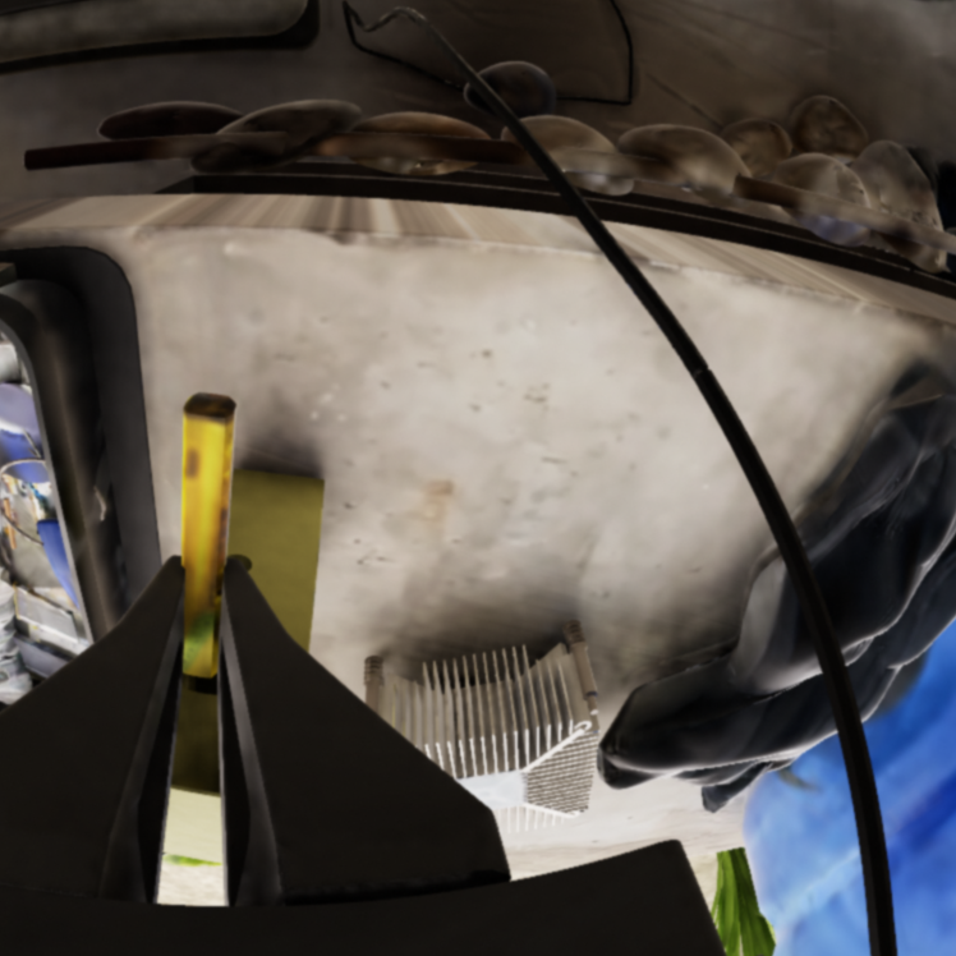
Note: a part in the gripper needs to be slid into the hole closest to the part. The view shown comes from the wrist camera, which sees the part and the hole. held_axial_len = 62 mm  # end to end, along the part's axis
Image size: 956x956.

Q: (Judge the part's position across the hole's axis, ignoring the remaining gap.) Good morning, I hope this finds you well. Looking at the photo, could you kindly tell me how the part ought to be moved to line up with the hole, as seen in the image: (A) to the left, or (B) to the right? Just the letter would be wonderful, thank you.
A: B

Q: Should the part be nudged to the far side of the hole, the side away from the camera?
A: No
